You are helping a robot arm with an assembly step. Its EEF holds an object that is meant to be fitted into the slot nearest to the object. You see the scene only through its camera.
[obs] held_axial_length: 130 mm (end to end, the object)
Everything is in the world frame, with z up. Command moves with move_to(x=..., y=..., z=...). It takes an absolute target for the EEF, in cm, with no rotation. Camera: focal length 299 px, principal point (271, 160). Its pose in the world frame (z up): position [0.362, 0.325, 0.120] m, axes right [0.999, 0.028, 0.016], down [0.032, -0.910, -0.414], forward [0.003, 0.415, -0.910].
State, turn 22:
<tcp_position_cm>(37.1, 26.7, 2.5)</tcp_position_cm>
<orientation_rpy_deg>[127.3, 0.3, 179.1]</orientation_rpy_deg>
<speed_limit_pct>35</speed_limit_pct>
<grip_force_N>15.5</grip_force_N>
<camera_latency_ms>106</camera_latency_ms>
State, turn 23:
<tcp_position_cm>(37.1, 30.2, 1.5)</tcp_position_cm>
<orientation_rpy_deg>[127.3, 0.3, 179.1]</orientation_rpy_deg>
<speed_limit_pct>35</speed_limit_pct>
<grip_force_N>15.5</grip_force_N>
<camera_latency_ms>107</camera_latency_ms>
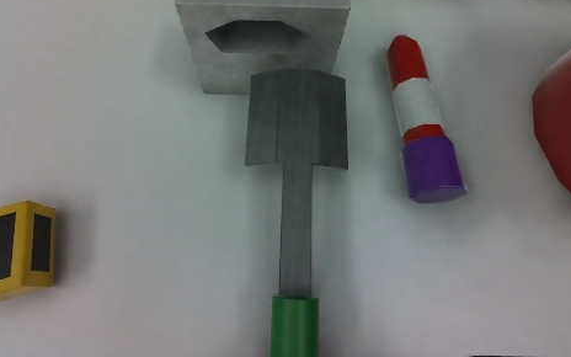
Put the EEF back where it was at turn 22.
move_to(x=37.1, y=26.7, z=2.5)
